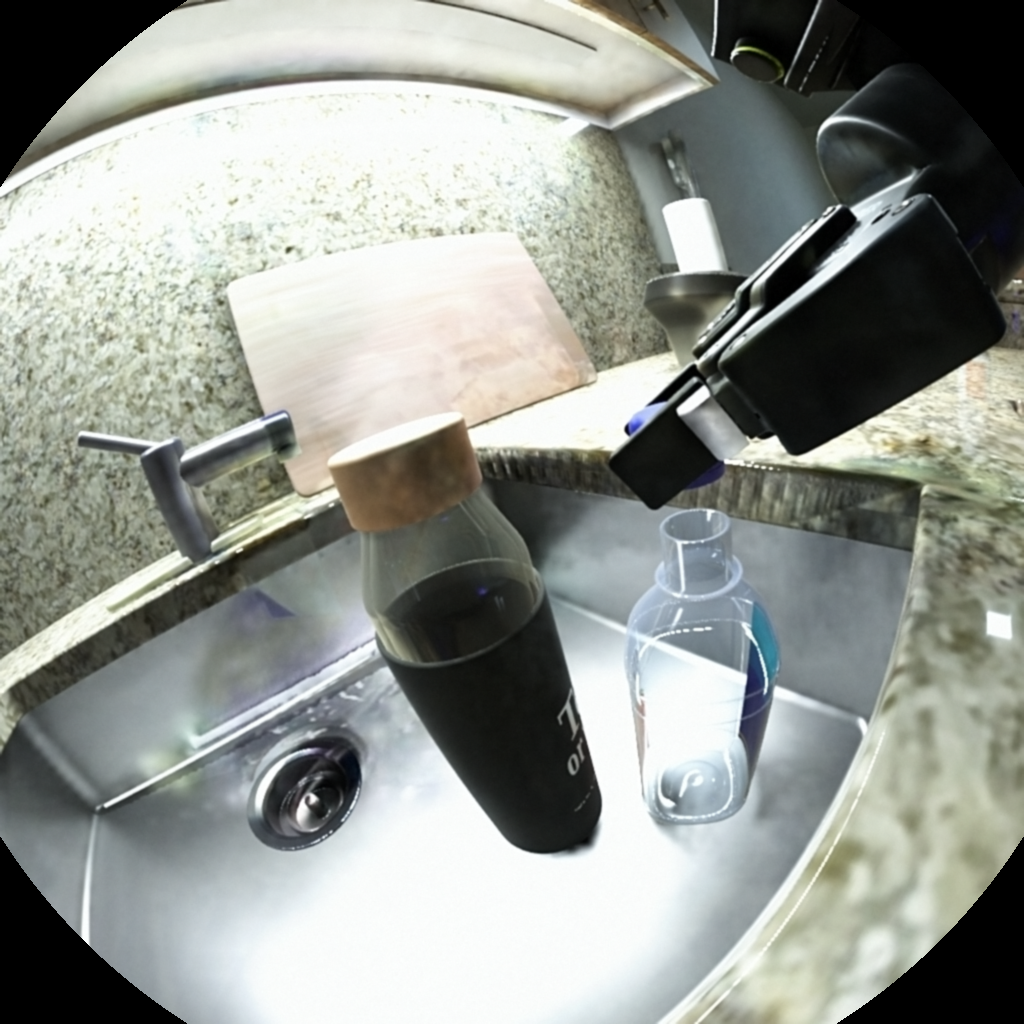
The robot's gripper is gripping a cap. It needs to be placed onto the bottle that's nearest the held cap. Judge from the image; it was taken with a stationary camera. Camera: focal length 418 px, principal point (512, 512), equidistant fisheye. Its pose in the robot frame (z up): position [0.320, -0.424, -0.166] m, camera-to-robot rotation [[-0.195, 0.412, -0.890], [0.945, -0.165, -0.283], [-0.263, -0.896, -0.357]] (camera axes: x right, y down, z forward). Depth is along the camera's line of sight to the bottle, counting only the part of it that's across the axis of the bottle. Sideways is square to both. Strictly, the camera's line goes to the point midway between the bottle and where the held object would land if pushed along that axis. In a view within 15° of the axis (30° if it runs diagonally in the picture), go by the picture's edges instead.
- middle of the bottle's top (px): (695, 525)
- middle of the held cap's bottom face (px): (680, 472)
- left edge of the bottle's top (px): (659, 528)
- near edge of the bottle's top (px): (697, 543)
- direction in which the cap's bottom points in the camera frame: [0.26, 0.89, 0.38]
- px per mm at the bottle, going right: 2.9
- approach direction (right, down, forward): [0.26, 0.90, 0.36]
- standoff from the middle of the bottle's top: 17.2 mm
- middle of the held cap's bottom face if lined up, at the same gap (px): (690, 477)
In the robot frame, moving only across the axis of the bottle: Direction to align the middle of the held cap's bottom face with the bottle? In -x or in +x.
+x
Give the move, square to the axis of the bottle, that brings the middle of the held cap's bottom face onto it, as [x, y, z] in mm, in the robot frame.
[6.8, 2.1, 0.0]
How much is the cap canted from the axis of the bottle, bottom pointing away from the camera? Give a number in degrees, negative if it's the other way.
1
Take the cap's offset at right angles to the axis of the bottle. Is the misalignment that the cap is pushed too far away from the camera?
Yes
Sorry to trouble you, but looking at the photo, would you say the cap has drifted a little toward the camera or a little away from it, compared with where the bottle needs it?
away
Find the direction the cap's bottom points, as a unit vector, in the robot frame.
[-0.03, -0.01, -1.00]
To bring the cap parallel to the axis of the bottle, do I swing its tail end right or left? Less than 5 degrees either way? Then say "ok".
ok
